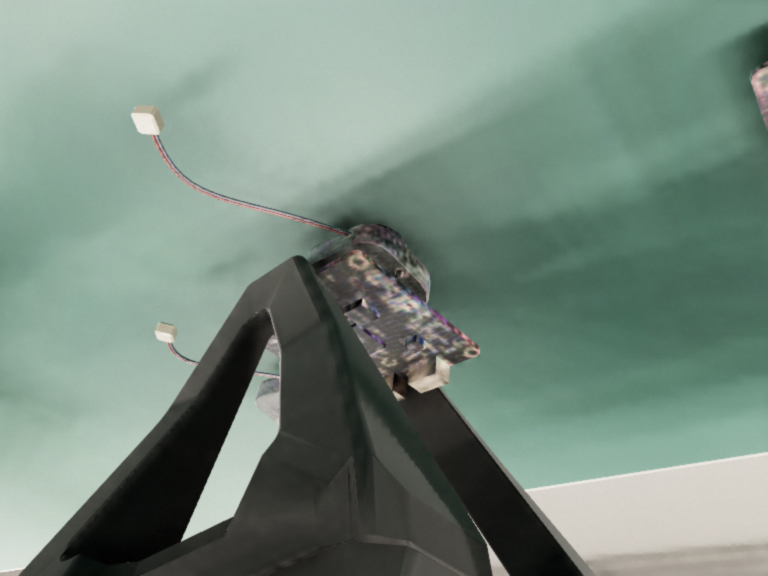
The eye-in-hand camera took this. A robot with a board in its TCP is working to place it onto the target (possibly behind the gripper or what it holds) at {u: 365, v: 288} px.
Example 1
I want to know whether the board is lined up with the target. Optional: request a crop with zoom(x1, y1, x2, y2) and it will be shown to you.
zoom(150, 166, 560, 576)
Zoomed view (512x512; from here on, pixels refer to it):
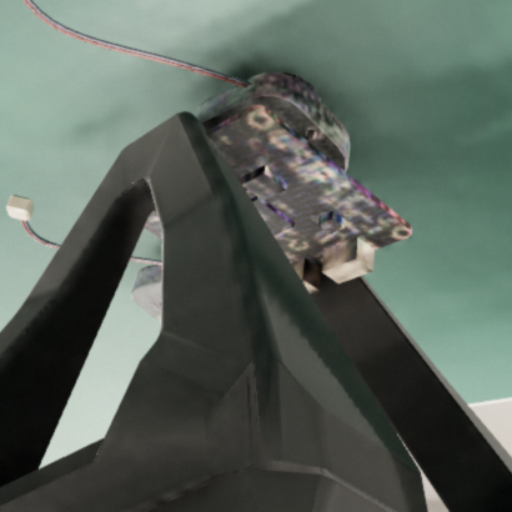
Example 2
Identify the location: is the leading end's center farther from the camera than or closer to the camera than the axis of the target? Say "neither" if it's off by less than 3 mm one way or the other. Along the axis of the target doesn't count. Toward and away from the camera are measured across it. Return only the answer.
neither
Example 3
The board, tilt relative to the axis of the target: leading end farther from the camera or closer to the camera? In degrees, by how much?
1° closer
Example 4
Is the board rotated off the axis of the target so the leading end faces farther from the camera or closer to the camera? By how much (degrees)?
1° closer
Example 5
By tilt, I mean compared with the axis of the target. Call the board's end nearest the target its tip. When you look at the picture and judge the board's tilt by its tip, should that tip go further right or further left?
The tip should go further right.
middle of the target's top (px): (268, 152)
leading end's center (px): (256, 207)
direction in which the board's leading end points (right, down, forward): [0.10, -0.76, 0.64]
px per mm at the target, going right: 5.6
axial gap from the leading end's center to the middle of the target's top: 12 mm
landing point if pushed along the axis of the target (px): (267, 153)
